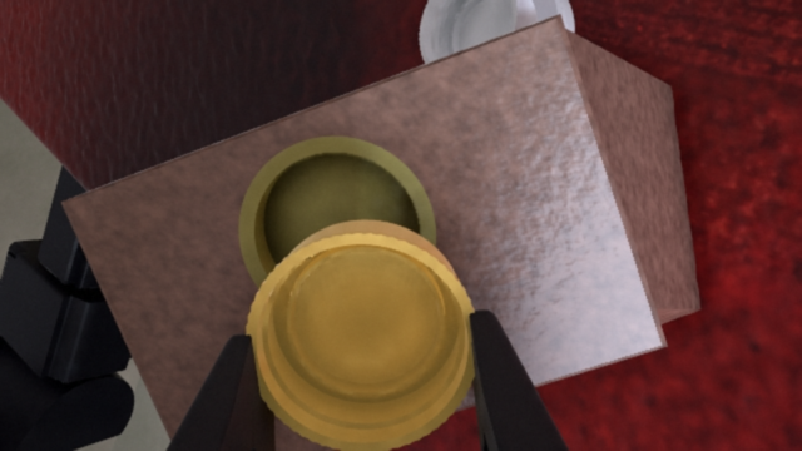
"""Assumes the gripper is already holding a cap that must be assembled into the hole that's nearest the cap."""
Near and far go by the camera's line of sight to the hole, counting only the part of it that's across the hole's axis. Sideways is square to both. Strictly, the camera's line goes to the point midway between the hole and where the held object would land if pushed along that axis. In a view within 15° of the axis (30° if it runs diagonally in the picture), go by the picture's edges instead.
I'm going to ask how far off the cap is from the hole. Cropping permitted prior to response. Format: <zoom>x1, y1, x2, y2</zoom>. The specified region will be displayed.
<zoom>140, 11, 580, 451</zoom>
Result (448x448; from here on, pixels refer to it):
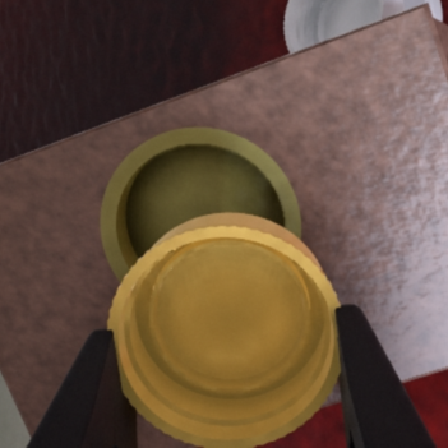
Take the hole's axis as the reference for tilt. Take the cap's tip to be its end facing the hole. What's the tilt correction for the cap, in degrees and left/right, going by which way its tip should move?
4° right
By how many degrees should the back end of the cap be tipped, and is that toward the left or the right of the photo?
4°, toward the left.
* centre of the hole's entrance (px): (199, 228)
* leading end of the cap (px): (230, 308)
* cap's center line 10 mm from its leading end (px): (227, 333)
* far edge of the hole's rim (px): (165, 300)
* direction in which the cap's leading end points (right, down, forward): [0.01, -0.24, 0.97]
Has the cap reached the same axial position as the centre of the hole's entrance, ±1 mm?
no
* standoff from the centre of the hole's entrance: 34.6 mm
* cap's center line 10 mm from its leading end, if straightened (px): (222, 332)
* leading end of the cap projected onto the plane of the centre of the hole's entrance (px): (250, 248)
